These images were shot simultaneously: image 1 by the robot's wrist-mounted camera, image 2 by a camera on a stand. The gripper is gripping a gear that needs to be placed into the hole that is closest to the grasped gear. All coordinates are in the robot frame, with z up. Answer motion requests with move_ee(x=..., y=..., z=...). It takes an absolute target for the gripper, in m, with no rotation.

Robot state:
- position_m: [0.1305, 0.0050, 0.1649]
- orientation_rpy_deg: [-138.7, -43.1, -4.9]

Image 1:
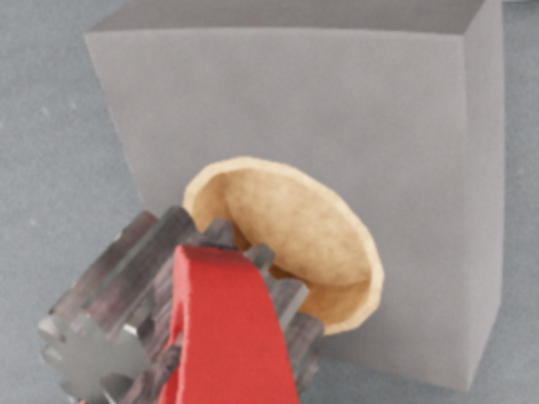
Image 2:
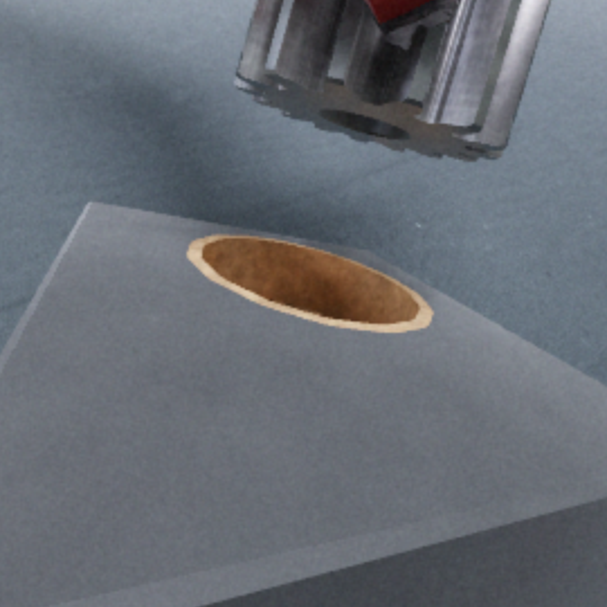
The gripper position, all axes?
[0.1305, 0.0050, 0.1649]
